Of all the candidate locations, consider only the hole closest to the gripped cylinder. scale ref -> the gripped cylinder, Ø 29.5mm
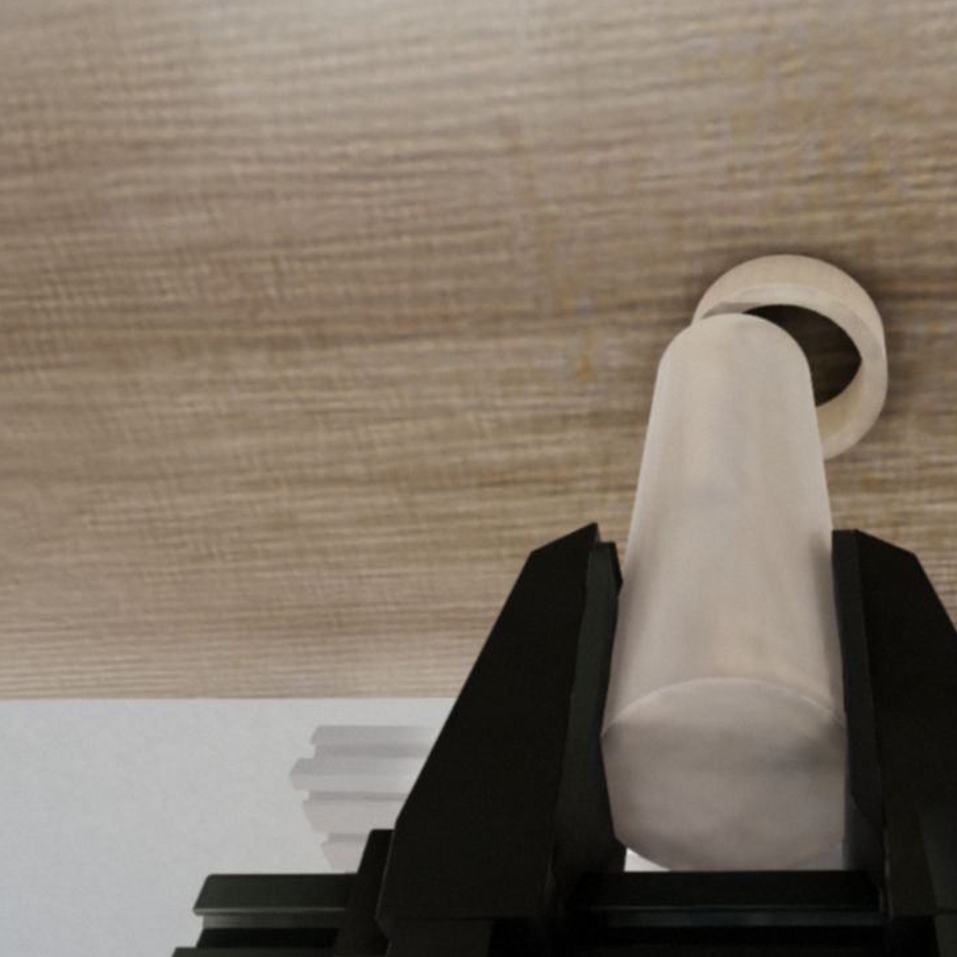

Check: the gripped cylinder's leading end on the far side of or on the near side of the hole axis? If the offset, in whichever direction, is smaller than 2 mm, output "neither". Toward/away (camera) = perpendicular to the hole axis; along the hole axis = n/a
neither
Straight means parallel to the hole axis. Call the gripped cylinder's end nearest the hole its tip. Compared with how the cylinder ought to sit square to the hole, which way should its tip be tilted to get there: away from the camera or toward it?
Toward it
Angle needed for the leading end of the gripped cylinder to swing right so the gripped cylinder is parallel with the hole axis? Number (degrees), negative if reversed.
5
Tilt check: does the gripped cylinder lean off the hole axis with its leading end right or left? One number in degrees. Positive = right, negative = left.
-5
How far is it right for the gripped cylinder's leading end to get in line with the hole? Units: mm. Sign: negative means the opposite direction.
9
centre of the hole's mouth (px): (782, 380)
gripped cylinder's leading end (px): (733, 382)
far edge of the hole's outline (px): (769, 449)
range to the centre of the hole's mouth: 18.8 cm
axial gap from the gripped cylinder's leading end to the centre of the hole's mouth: 5 mm
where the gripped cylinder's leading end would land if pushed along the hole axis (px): (736, 370)
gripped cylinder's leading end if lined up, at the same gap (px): (780, 392)
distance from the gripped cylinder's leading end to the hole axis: 9 mm
